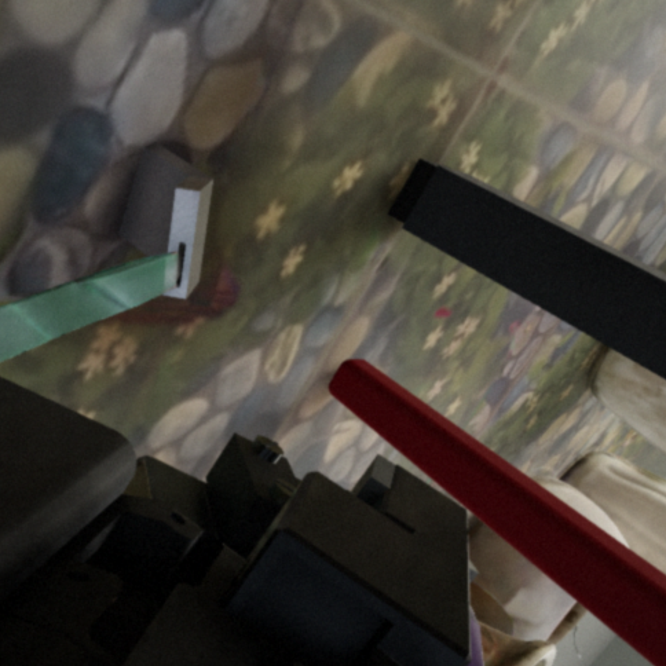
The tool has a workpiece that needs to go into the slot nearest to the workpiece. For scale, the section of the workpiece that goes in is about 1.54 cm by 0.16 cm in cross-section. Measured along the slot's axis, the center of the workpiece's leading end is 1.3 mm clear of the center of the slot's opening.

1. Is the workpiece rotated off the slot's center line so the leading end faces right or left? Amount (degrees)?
4.7° right

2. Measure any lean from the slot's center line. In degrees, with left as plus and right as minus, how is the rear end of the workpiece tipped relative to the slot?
+4.7°

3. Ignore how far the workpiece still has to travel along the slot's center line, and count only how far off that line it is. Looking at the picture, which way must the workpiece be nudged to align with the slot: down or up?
Up

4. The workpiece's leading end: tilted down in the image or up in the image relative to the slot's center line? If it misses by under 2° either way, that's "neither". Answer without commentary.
down

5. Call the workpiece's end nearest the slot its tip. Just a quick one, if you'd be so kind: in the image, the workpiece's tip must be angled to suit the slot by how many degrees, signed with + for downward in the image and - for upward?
-8.0°
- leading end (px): (175, 269)
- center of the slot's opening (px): (179, 265)
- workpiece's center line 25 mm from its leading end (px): (157, 275)
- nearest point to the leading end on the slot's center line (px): (179, 265)
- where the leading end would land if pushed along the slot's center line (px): (176, 268)
